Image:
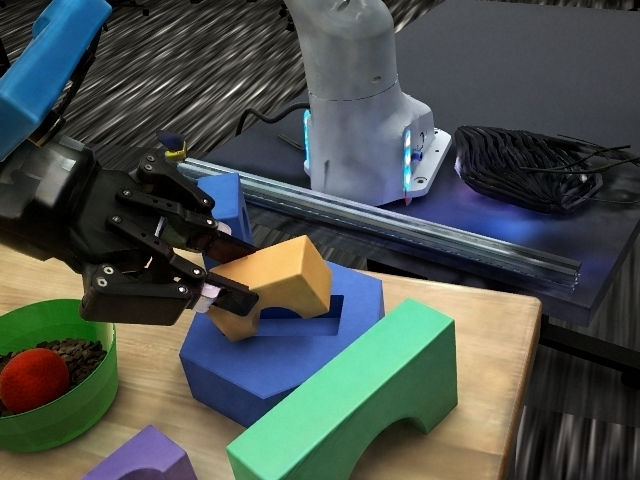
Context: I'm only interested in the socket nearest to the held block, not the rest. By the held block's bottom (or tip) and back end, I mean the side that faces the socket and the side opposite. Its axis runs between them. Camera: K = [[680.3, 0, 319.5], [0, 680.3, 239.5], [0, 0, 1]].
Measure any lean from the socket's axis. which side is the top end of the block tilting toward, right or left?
left
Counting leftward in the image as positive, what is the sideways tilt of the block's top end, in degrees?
21.0°
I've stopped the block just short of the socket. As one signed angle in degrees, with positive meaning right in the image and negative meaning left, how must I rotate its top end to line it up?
21.0°
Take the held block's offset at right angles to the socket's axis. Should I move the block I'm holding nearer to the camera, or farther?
I should move it farther.
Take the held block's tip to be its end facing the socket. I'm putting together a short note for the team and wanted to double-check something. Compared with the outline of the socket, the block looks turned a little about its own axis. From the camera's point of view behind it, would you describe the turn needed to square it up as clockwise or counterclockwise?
Clockwise
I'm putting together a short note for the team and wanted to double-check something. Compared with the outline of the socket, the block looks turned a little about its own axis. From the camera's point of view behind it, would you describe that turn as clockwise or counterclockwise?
Counterclockwise
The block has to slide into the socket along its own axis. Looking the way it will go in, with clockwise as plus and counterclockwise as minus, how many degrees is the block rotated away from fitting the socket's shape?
-2.2°
